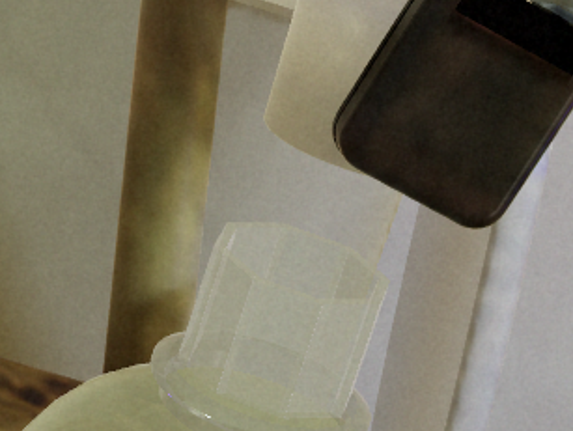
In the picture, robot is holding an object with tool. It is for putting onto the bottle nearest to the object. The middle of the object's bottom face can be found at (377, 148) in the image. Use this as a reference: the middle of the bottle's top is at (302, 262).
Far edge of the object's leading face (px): (386, 120)
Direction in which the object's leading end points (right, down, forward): [-0.23, 0.94, 0.26]
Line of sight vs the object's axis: 75°
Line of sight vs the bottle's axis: 69°
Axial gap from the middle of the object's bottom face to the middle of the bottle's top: 18.4 mm
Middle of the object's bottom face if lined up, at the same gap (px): (347, 127)
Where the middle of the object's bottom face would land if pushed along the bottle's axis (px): (331, 284)
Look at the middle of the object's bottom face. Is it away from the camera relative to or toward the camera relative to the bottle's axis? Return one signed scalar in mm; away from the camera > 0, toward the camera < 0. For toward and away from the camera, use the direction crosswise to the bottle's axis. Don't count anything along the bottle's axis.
-3.7
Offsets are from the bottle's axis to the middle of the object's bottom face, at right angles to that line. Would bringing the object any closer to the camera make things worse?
Yes
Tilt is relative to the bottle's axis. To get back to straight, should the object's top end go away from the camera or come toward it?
Toward
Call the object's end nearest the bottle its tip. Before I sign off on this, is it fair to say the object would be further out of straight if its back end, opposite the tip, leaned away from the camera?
Yes
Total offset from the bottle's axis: 5.5 mm
